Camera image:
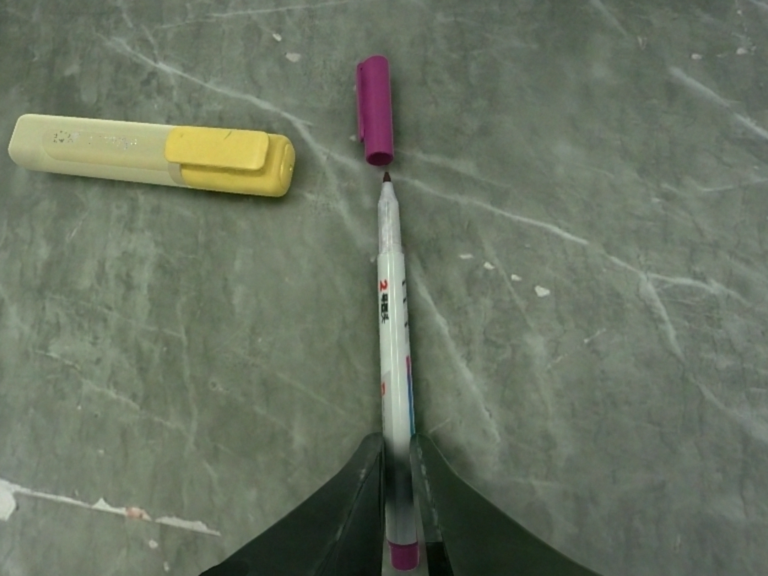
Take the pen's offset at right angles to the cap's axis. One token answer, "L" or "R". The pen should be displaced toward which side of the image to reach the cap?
L
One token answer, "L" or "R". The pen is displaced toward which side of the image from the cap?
R
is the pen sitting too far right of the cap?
yes
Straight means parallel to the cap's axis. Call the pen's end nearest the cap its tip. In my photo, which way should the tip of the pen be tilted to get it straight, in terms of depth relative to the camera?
Toward the camera
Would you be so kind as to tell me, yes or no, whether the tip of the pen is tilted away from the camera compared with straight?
Yes
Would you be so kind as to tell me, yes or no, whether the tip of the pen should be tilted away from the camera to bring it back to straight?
No
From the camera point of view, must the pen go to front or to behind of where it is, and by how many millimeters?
To front, 4.5 mm
